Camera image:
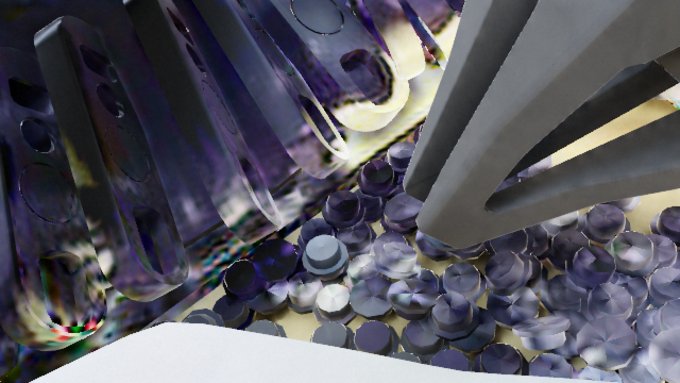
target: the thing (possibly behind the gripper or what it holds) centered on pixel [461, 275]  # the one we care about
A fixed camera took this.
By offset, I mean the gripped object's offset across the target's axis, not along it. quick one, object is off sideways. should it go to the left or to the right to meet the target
to the right
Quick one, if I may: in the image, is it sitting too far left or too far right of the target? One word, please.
left
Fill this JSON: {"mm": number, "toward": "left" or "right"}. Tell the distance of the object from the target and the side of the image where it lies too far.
{"mm": 2, "toward": "left"}
